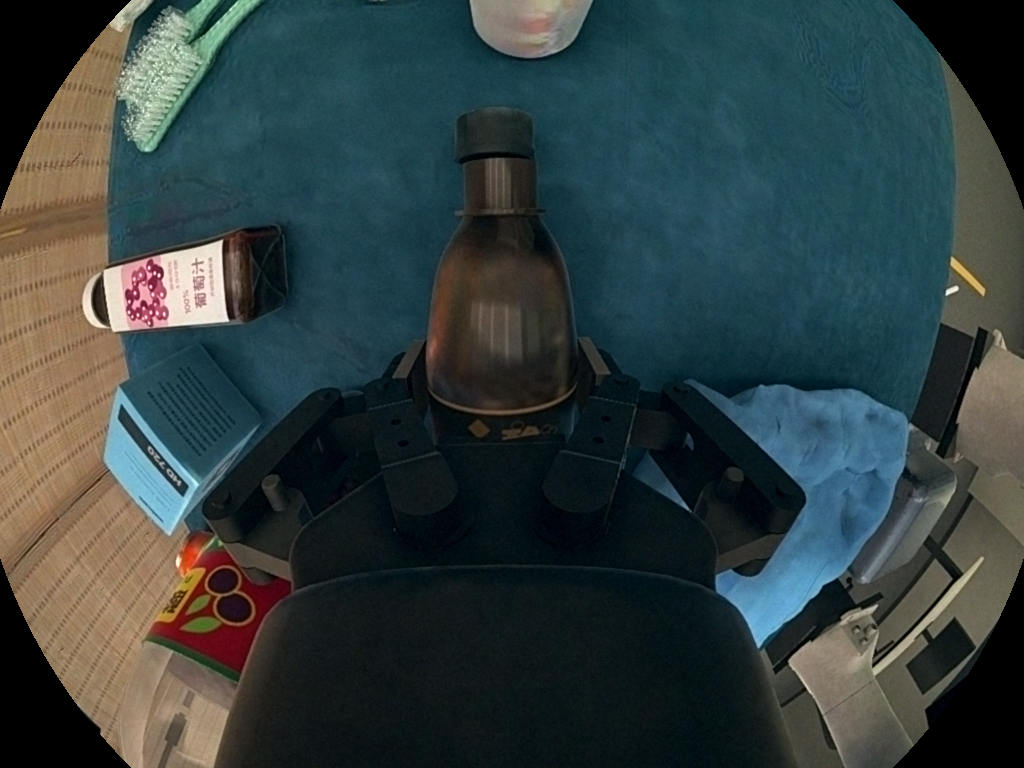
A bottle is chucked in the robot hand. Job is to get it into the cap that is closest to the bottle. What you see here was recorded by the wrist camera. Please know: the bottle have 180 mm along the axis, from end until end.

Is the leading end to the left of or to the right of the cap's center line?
right

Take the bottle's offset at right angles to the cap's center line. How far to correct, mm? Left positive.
2 mm

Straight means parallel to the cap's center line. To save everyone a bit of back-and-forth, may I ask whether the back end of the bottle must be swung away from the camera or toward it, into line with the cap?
Toward

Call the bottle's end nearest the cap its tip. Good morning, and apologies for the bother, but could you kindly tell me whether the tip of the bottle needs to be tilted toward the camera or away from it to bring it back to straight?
Away

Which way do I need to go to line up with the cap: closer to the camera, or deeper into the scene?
Deeper into the scene.

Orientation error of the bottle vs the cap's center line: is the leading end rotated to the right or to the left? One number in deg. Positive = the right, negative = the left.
0
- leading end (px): [500, 162]
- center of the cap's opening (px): [494, 159]
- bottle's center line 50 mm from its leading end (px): [502, 301]
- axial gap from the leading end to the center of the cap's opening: 0.5 cm
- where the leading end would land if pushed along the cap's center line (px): [500, 149]
